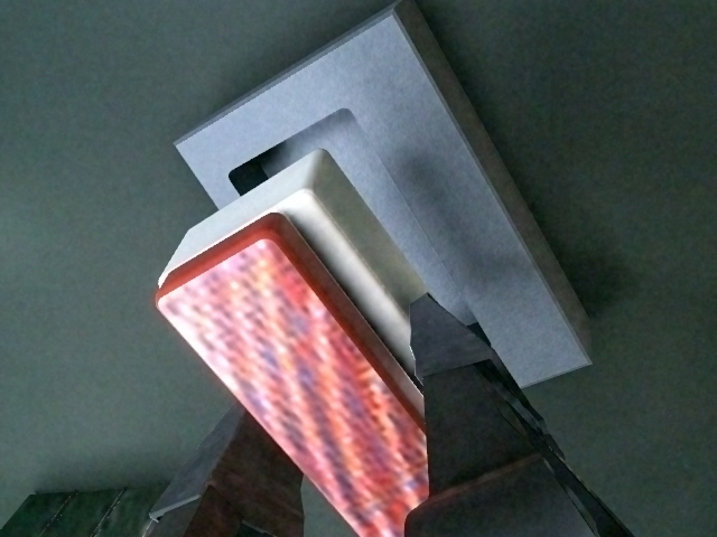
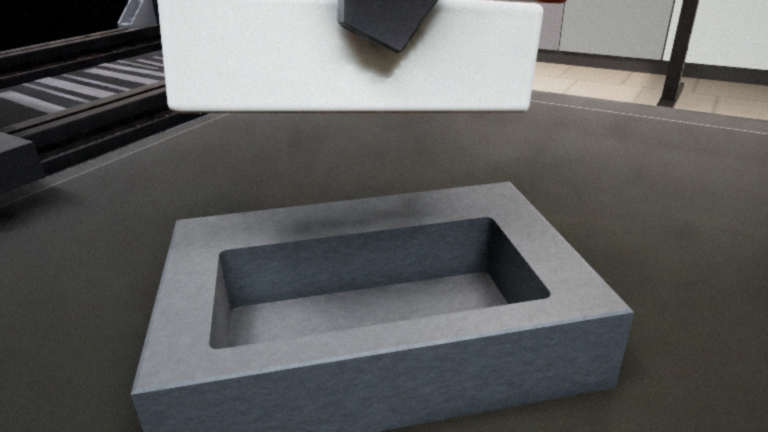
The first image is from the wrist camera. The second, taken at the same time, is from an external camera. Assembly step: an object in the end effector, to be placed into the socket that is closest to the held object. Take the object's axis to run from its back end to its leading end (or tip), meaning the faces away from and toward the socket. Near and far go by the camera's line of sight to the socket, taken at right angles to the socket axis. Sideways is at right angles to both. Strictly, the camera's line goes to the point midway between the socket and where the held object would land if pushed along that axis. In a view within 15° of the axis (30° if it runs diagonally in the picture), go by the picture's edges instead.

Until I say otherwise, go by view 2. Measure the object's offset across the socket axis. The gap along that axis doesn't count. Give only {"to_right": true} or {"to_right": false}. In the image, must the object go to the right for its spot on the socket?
{"to_right": true}
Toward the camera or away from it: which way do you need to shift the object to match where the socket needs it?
Toward
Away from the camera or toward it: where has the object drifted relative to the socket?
Away from it
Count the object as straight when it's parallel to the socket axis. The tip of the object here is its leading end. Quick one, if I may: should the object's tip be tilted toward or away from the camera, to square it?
Away
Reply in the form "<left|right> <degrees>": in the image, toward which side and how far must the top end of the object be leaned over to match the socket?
left 5
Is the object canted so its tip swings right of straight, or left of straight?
Left
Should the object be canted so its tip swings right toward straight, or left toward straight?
Right
